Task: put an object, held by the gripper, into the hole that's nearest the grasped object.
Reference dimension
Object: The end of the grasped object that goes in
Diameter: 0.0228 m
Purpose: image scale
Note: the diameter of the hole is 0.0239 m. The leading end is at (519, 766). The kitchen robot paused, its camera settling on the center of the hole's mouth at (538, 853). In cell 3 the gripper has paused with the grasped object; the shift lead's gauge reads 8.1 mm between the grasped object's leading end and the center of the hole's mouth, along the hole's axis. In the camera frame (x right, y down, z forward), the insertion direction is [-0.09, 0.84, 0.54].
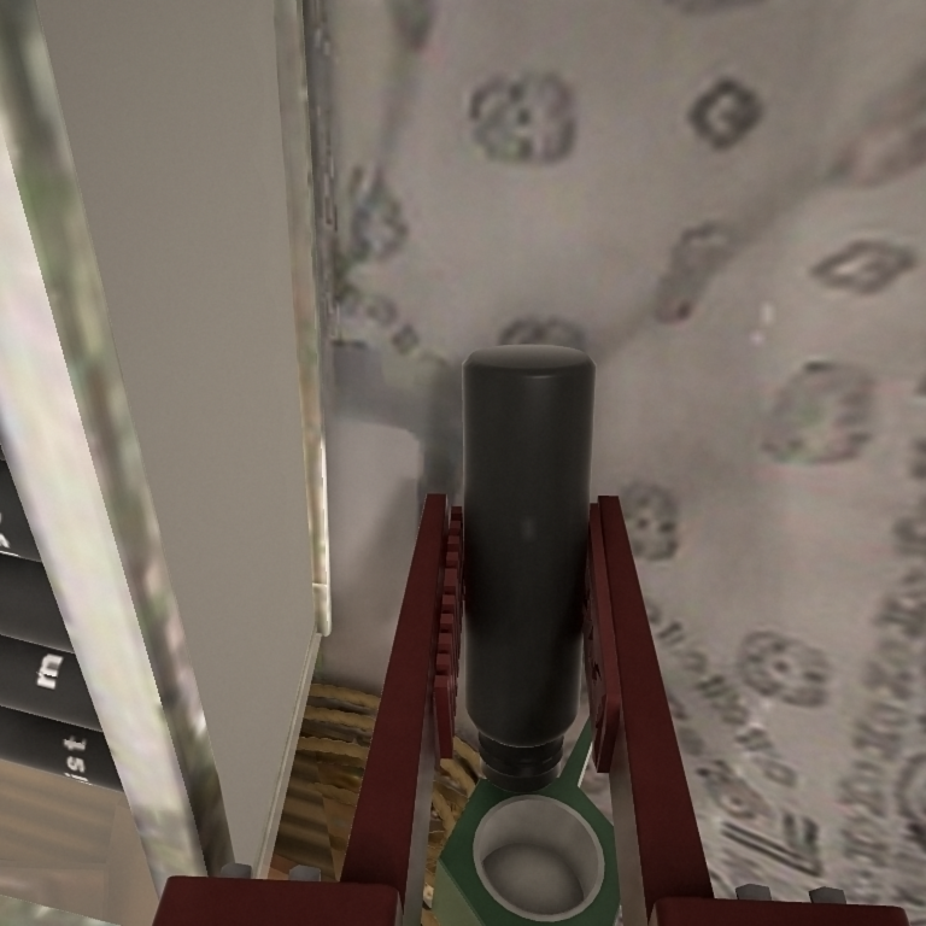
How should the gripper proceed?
Swing the object's tail end 9° right and 12° closer to the camera, pivoting on its leading end. Shift the object 8 mm right and 12 mm closer to the camera. Then slide it straight in.
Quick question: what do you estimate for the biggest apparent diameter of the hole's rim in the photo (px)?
125
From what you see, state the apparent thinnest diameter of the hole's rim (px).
108
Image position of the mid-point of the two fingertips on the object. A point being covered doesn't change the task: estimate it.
(521, 539)
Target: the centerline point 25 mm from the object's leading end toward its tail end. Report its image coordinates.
(521, 663)
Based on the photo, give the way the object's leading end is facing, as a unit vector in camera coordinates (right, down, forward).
[0.01, 0.94, 0.33]
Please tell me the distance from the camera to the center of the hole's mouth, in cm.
17.7 cm
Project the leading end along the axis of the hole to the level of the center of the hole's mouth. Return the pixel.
(515, 790)
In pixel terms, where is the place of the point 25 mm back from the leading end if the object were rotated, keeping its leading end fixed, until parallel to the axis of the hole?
(536, 684)
